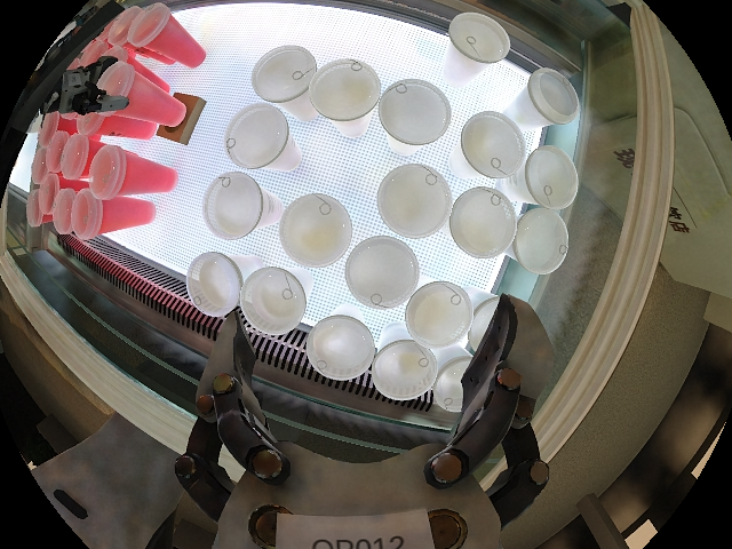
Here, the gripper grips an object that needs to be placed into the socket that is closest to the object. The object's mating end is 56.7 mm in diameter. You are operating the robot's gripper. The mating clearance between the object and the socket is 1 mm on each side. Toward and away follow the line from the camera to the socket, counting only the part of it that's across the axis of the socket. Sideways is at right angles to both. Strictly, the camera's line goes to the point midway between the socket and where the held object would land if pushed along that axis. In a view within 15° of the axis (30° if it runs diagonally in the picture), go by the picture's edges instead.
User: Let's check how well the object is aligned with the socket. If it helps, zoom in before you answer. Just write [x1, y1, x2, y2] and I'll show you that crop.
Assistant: [120, 60, 240, 180]
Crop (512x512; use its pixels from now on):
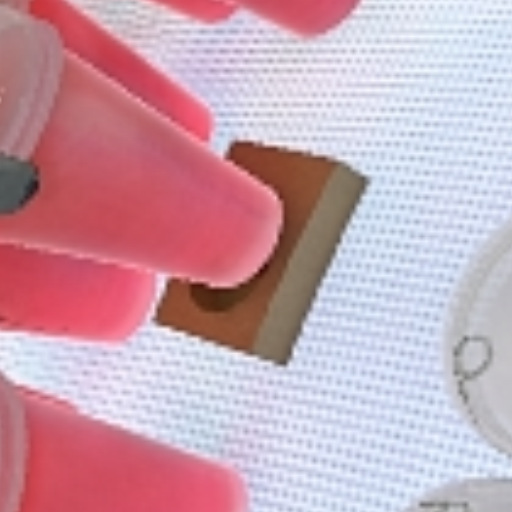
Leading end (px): (243, 237)
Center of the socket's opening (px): (230, 257)
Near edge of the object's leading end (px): (273, 250)
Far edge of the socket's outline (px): (198, 242)
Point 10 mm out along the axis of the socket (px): (218, 251)
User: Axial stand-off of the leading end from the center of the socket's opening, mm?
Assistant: Can't tell exactly at this size: probably 0 to 36 mm. A closer look would settle it.
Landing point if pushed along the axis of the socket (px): (246, 239)
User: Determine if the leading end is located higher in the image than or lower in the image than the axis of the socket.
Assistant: Higher
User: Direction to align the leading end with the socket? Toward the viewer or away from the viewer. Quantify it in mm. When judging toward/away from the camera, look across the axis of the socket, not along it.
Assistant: Can't tell exactly from this view: somewhere between 2.0 mm toward and 15.0 mm away. A closer look or another angle would help.
